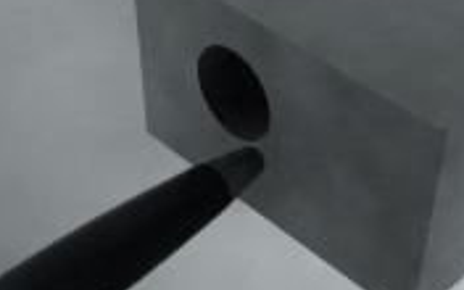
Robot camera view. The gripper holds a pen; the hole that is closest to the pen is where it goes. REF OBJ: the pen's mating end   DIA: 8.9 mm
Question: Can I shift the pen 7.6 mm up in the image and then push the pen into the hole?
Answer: Yes. It's already straight, so go ahead.
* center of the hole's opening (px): [232, 94]
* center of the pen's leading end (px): [257, 156]
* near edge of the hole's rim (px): [257, 77]
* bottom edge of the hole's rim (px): [260, 140]
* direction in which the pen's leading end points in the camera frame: [0.74, -0.52, 0.42]
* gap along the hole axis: 2.0 mm
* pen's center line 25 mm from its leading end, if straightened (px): [86, 268]
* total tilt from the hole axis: 1°
